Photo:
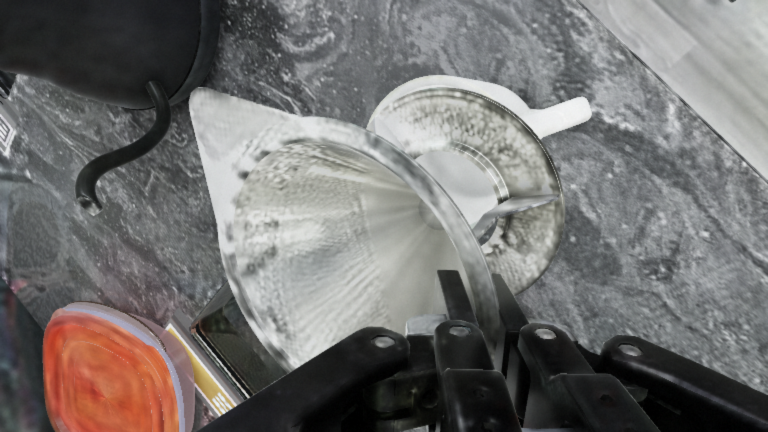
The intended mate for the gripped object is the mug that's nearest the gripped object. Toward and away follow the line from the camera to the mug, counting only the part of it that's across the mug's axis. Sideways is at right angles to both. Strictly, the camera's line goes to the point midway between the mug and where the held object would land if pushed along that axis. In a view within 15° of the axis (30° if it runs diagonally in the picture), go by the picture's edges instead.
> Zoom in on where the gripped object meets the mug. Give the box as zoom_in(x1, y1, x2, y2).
zoom_in(260, 0, 690, 430)
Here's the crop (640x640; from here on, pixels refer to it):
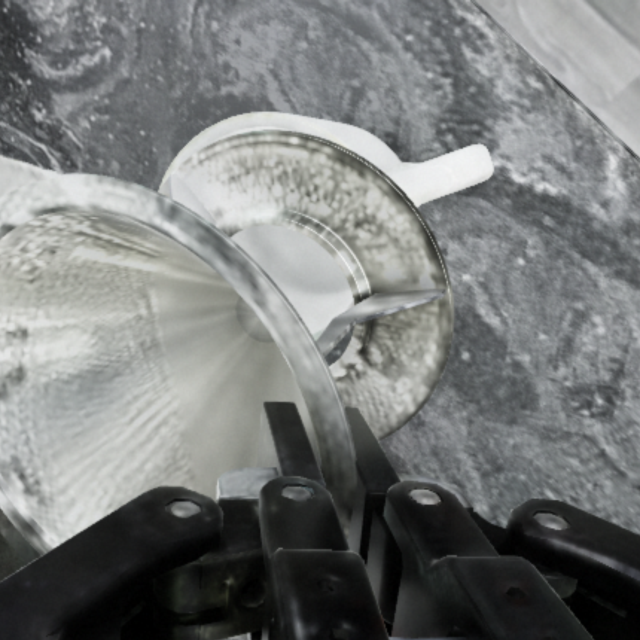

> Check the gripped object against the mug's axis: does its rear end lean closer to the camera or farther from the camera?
farther

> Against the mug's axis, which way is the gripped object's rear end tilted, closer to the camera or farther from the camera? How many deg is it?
farther, 11°

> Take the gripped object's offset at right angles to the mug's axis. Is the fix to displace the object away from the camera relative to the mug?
Yes

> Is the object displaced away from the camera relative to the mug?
No

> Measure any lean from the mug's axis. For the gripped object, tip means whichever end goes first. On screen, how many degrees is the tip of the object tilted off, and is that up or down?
3°, up

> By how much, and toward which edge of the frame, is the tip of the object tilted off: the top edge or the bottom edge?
3° toward the top edge
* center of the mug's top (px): (260, 239)
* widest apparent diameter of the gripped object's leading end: 342 px
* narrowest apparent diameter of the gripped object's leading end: 290 px
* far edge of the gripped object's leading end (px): (166, 357)
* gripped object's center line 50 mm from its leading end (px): (194, 367)
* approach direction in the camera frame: [0.41, -0.23, 0.88]
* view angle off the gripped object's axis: 32°
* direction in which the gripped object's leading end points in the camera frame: [0.52, -0.35, 0.78]
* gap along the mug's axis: 24 mm
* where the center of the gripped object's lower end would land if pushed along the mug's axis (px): (302, 285)
